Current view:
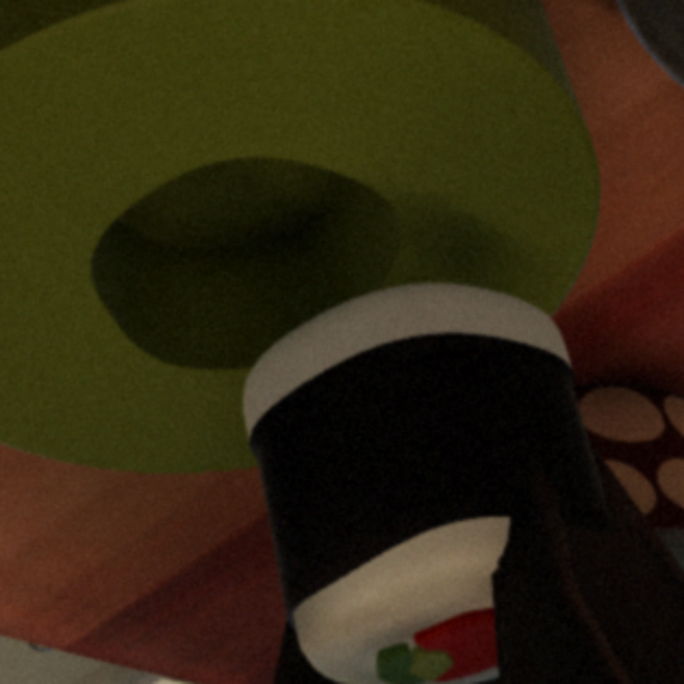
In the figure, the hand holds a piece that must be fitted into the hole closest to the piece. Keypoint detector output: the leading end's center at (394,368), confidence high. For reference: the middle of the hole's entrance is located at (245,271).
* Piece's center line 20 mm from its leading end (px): (435,540)
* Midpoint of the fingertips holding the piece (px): (451,466)
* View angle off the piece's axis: 60°
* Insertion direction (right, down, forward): [-0.23, -0.79, 0.57]
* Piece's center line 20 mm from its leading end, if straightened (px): (433,532)
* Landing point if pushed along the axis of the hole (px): (359,225)
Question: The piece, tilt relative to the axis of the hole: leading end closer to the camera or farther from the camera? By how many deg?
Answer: 5° closer
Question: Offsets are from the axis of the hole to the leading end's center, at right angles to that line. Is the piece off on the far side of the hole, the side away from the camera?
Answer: No
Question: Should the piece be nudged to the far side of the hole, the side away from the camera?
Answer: Yes
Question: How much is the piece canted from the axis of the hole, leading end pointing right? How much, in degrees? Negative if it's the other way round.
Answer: 0
